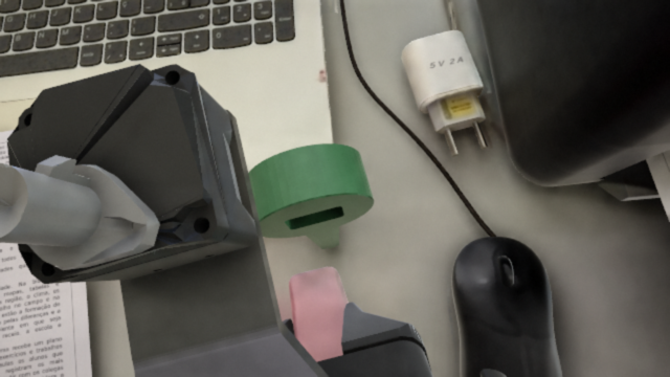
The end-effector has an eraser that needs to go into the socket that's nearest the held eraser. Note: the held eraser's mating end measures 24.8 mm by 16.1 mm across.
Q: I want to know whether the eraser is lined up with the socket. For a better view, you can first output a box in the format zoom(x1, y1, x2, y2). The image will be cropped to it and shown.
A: zoom(170, 110, 420, 360)
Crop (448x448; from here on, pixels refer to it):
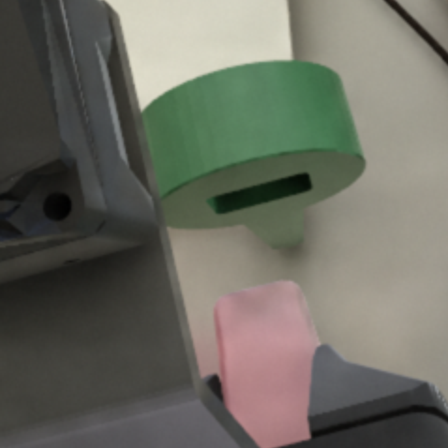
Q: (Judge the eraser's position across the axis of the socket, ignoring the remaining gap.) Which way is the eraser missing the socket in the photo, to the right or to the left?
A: It's missing it to the left.
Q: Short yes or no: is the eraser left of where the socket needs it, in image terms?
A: Yes
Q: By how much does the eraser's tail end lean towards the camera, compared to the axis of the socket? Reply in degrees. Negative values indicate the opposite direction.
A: -1
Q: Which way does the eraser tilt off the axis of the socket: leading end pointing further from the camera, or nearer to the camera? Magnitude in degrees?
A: 1° nearer
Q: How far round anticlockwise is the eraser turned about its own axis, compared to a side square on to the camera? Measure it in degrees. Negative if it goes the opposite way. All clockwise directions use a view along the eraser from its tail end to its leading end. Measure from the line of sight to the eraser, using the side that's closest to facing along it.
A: 4
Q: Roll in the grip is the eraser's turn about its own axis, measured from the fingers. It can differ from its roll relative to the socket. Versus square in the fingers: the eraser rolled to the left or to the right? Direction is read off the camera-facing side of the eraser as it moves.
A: Right
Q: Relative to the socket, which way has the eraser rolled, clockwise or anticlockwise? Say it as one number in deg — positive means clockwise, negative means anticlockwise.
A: 2
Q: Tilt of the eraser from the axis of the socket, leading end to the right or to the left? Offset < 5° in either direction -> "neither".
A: neither
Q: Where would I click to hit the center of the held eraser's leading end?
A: (256,289)
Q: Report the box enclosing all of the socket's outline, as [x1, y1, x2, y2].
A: [203, 171, 313, 215]
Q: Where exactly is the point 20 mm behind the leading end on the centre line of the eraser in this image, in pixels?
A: (274,369)
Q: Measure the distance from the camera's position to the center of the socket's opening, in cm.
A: 20.1 cm
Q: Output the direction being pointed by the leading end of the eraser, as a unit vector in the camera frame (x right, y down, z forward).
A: [-0.24, -0.92, 0.31]
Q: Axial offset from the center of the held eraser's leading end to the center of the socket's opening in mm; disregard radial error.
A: 24 mm
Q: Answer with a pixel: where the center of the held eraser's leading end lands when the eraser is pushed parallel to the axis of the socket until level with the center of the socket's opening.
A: (235,199)
